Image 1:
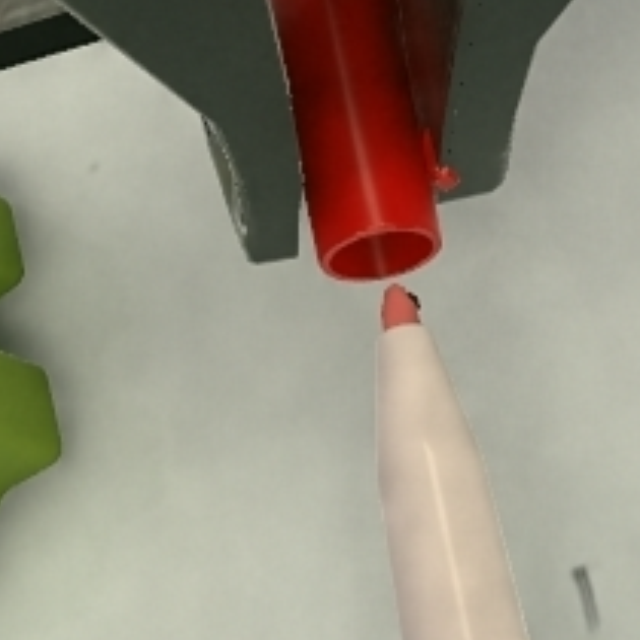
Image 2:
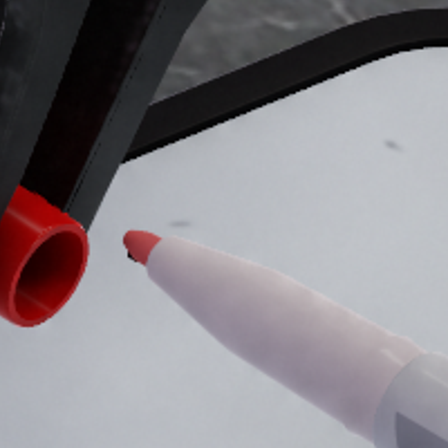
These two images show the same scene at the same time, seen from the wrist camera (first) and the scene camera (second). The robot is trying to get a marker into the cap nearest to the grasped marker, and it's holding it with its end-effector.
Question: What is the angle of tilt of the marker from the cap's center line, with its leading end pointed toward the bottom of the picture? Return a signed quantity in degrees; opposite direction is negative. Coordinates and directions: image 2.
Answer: 1
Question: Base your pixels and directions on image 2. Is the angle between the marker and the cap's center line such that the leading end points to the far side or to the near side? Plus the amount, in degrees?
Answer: 1° to the far side
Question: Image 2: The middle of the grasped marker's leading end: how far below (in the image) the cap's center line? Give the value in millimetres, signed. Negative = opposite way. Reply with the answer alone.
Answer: -6
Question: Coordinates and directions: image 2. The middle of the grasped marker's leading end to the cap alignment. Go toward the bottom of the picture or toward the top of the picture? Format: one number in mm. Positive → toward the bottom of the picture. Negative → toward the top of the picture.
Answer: 6
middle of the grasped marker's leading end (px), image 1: [394, 285]
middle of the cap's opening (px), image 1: [381, 255]
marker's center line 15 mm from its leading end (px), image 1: [431, 467]
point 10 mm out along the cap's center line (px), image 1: [404, 367]
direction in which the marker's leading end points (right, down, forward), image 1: [-0.17, -0.86, 0.49]
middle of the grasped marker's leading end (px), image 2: [126, 236]
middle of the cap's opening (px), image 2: [48, 275]
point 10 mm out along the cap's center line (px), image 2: [132, 328]
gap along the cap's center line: 6 mm
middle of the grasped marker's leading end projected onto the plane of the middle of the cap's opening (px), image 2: [78, 206]
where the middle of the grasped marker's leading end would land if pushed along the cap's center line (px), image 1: [381, 220]
